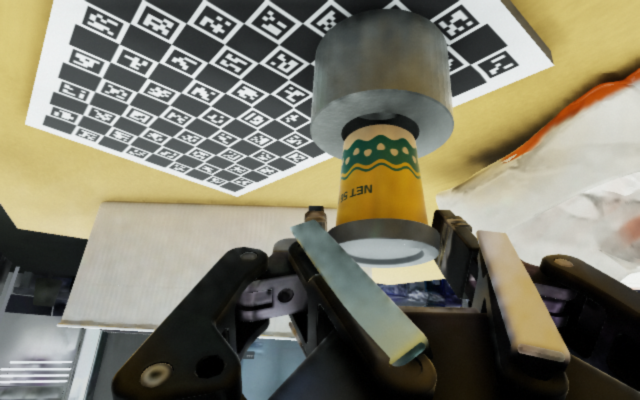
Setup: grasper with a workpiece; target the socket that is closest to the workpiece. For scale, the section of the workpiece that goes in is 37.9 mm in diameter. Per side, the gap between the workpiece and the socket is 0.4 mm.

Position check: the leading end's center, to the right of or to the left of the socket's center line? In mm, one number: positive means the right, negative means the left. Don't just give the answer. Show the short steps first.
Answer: Leading end at (378, 144), socket at (379, 134)
Gap along the axis ≈ 6.0 mm
Pushed straight in, it lands at (378, 134)
Its miss has a component of 0.8 px to the left
Scale that way ≈ 2.01 px/mm
Offset = 0.8 / 2.01 = 0.4 mm
Answer: -0.4
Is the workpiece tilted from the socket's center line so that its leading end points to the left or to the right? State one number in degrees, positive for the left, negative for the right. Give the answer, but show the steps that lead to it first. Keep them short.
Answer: Leading end at (378, 144)
50 mm back along its center line: (381, 240)
If it were straight, that would be at (379, 242)
The difference has a component of 2.0 px to the right
At about 2.27 px/mm, that's 2.0 / 2.27 = 0.9 mm
Its rear end leans asin(0.9 / 50) = 1° that way, so its leading end points to the left
Answer: 1
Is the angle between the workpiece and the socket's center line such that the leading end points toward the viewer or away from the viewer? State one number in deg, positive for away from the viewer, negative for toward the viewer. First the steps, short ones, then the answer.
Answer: If it were straight, the workpiece would be seen about 61° from end-on
It's seen about 57° from end-on
Its rear end leans 61 - 57 = 4° toward the viewer, so its leading end points away from the viewer
Answer: 4
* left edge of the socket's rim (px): (341, 135)
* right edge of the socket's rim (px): (419, 133)
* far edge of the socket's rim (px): (379, 152)
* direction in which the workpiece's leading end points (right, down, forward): [0.04, -0.91, 0.40]
